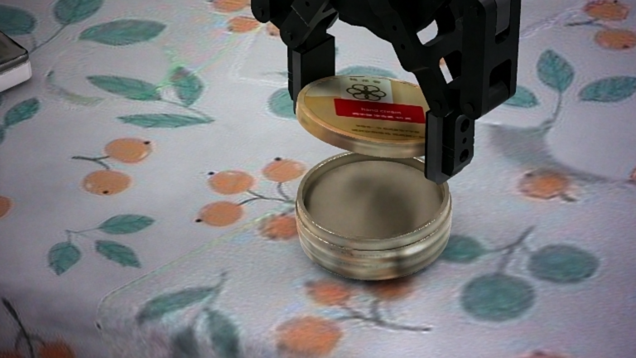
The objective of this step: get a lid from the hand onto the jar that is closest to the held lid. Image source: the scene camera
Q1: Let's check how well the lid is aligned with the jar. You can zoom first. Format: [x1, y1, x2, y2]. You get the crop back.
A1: [260, 0, 590, 330]
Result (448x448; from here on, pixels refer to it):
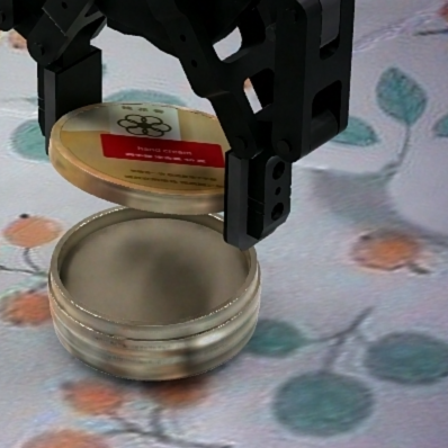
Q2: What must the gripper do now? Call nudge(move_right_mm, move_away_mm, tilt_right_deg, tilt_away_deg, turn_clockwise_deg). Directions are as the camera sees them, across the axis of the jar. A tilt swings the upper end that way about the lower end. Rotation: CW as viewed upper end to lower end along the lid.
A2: nudge(-2.4, 2.1, -9, -11, 0)
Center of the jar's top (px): [153, 261]
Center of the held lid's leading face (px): [158, 165]
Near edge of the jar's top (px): [155, 325]
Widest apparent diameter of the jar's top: 207 px
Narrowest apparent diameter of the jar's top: 124 px
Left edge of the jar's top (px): [49, 264]
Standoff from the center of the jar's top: 41.9 mm
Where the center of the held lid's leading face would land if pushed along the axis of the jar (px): [160, 264]
